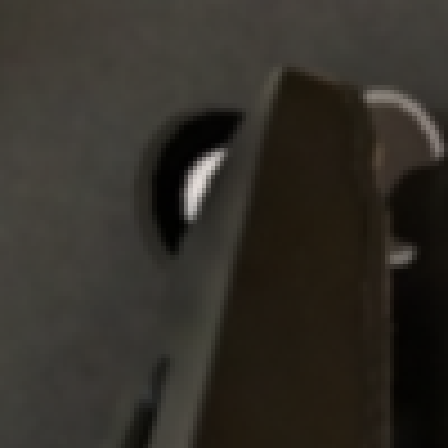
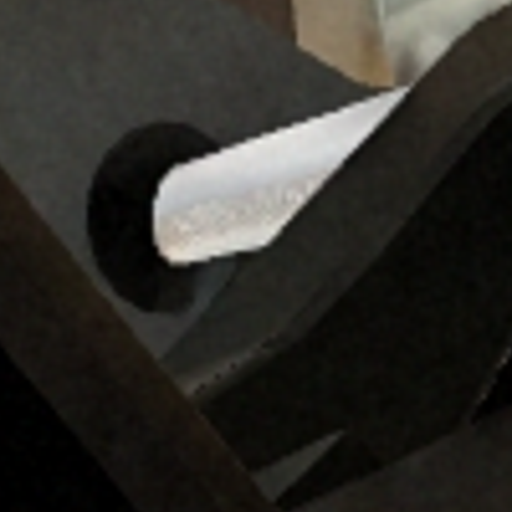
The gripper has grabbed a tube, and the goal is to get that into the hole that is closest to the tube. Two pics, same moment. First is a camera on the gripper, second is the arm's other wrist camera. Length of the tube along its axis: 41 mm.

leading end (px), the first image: [220, 203]
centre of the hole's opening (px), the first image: [216, 201]
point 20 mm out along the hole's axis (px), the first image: [194, 204]
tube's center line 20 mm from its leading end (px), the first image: [291, 192]
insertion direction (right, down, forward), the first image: [-0.05, -0.04, 1.00]
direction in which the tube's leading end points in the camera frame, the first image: [-0.30, 0.00, 0.95]
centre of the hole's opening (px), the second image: [167, 216]
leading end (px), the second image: [182, 213]
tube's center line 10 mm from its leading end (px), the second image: [293, 182]
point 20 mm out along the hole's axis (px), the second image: [322, 110]
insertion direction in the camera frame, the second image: [-0.51, 0.40, 0.76]
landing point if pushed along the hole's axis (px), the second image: [172, 220]
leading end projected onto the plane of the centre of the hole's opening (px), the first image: [222, 203]
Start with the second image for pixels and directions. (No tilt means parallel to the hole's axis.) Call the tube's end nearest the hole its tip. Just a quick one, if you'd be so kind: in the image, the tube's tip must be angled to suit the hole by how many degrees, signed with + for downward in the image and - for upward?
+2.9°
